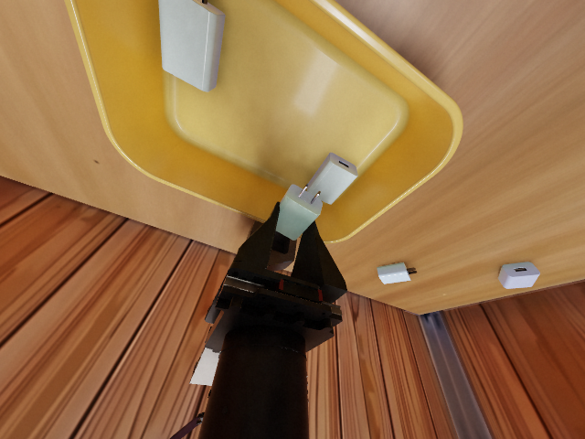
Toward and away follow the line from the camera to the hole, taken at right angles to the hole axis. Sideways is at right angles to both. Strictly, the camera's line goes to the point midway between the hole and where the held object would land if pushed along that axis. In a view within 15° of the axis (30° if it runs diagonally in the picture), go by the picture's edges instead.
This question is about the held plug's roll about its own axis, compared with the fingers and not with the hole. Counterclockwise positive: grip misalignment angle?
-11°
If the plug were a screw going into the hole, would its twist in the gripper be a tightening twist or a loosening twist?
It would be a tightening twist of 11 degrees.
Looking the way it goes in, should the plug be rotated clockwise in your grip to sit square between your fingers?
No
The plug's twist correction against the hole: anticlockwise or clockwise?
The twist correction is anticlockwise.
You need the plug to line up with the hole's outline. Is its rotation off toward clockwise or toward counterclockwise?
It's off toward clockwise.
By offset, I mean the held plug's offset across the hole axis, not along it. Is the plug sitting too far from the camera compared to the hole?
No
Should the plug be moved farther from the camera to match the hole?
Yes
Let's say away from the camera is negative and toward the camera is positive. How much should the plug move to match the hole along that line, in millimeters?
-5 mm
